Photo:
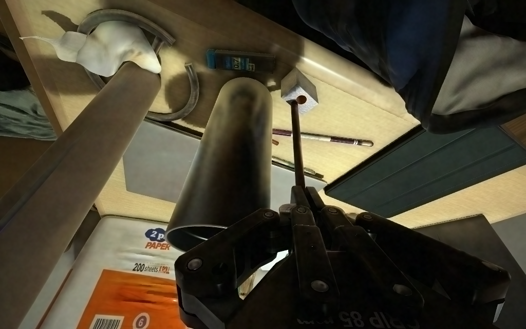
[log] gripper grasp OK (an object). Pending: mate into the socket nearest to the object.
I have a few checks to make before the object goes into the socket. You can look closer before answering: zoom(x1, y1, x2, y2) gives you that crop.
zoom(230, 70, 330, 170)
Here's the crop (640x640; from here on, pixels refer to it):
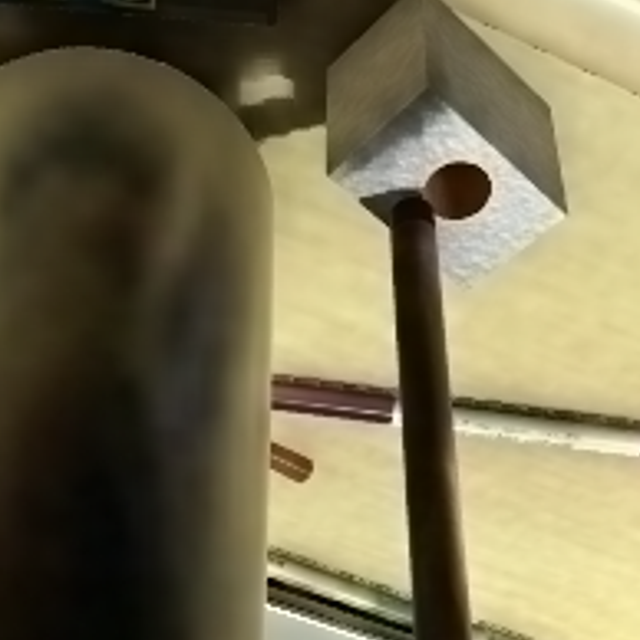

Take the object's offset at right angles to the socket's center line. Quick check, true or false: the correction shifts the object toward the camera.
True

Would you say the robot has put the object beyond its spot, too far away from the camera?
Yes

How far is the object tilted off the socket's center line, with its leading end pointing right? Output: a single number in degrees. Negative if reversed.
-1
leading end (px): [411, 211]
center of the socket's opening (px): [457, 191]
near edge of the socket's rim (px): [455, 161]
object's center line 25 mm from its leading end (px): [418, 311]
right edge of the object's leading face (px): [434, 208]
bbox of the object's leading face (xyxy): [388, 193, 434, 229]
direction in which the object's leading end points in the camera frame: [0.04, -0.82, 0.57]
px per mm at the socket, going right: 5.9
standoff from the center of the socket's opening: 0.0020 m
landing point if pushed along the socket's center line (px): [411, 204]
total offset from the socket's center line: 0.0082 m
